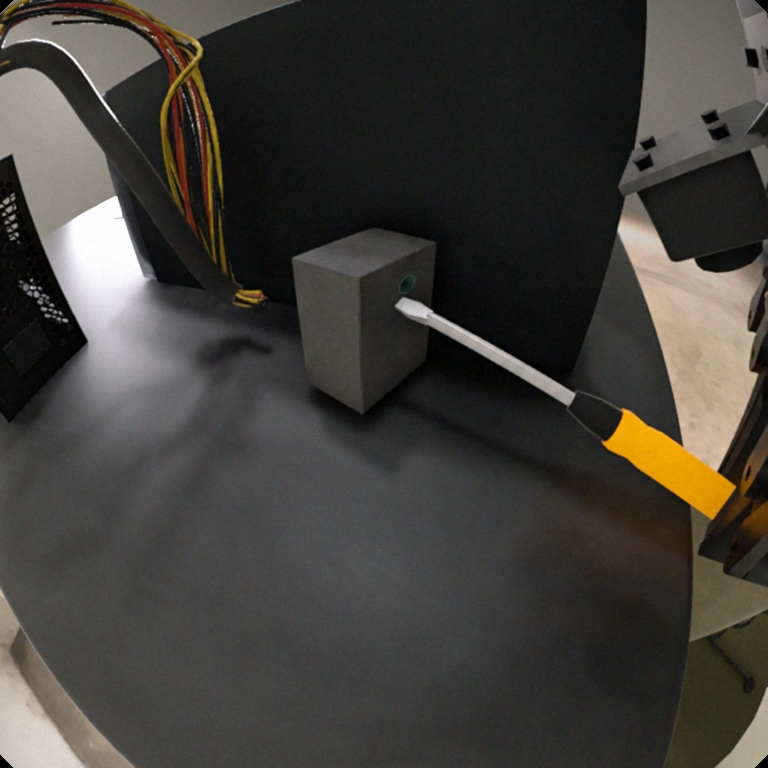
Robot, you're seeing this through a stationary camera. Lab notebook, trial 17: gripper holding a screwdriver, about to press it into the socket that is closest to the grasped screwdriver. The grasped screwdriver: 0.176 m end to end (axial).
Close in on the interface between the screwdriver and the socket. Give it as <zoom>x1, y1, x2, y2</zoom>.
<zoom>360, 250, 480, 370</zoom>
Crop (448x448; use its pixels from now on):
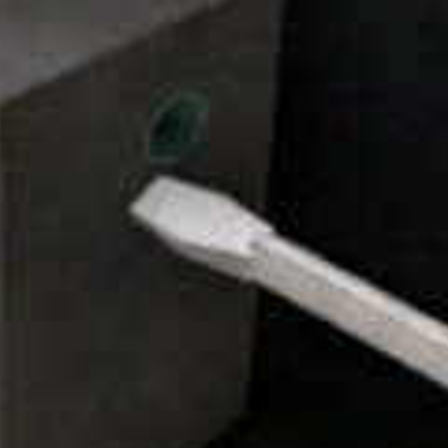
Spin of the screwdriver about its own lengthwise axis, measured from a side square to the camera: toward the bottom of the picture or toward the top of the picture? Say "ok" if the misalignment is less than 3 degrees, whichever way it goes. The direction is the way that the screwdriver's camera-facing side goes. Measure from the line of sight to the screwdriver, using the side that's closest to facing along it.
up
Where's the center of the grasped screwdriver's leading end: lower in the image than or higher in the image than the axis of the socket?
lower
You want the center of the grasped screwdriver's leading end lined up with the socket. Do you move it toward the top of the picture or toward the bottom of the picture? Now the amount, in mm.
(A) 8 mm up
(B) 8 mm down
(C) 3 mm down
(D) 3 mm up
A
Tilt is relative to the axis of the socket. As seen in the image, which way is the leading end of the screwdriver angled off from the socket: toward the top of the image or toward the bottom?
top
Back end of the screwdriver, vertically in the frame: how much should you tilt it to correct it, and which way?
7.0°, up
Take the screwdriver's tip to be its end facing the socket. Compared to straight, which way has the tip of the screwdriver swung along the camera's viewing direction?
Toward the camera
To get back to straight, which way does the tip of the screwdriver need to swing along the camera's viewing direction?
Away from the camera
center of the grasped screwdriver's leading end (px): (145, 194)
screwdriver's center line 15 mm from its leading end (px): (269, 259)
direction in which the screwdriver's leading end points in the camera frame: [-0.80, -0.50, 0.32]
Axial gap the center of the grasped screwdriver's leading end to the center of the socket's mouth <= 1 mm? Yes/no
yes
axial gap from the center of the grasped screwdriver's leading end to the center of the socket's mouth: 1 mm
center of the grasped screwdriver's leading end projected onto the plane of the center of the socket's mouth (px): (140, 193)
